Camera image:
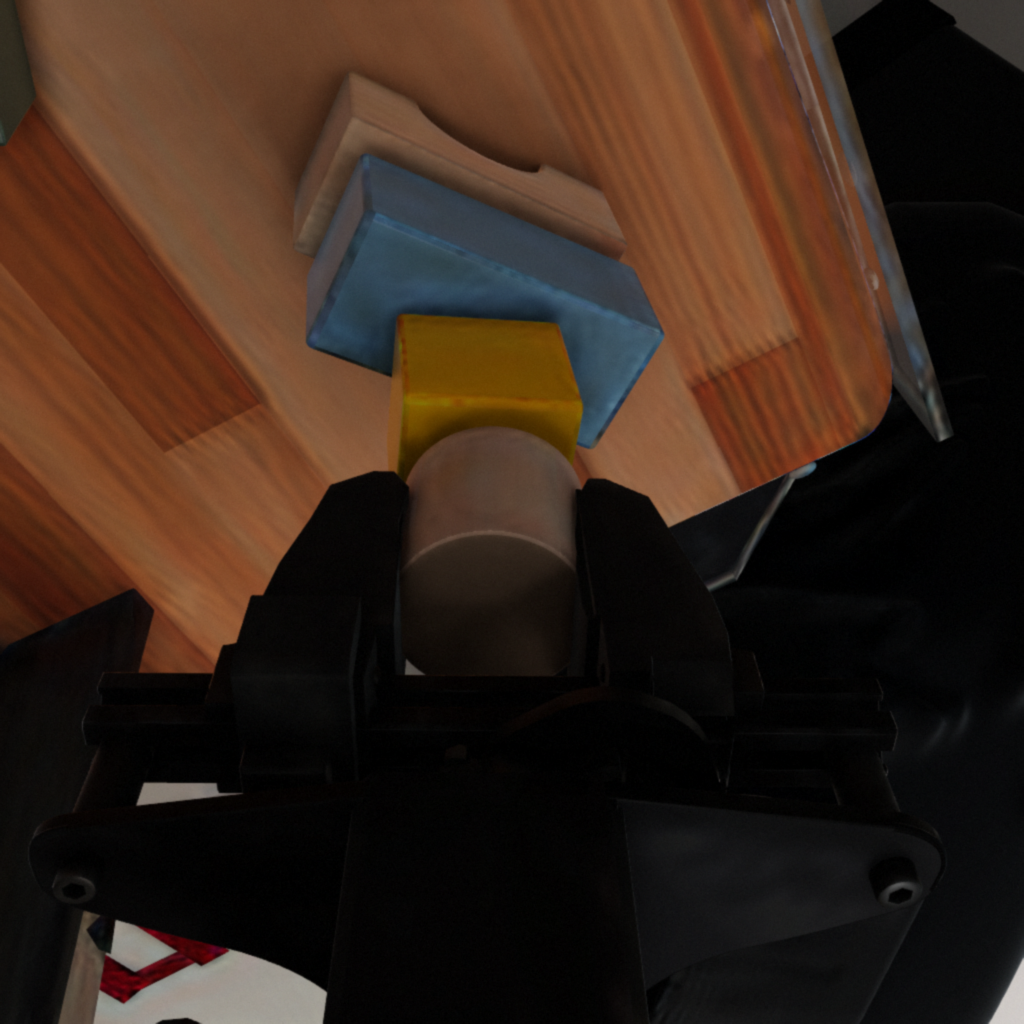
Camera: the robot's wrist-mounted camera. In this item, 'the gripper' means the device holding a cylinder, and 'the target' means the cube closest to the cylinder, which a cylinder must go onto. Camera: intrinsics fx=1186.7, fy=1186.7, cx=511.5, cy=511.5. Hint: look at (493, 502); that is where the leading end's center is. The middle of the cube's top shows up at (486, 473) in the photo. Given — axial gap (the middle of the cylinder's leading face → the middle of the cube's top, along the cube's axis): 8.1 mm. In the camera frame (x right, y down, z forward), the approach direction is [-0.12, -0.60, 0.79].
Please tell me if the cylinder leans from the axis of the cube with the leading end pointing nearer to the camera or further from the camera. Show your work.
If it were straight, the cylinder would be seen about 37° from end-on
It's seen about 33° from end-on
Its rear end leans 37 - 33 = 4° nearer to the camera, so its leading end points further from the camera
Answer: further
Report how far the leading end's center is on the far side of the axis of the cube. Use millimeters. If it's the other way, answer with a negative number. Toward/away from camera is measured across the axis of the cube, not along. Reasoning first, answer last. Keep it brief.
Leading end at (493, 502), cube at (486, 473)
Gap along the axis ≈ 8.1 mm
Pushed straight on, it lands at (488, 473)
Its miss has a component of 0.8 px further from the camera
Scale that way ≈ 4.85 px/mm
Offset = 0.8 / 4.85 = 0.2 mm
Answer: 0.2
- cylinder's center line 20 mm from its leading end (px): (492, 575)
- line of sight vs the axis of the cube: 36°
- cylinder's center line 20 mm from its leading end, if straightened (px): (507, 582)
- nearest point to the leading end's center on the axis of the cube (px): (491, 502)
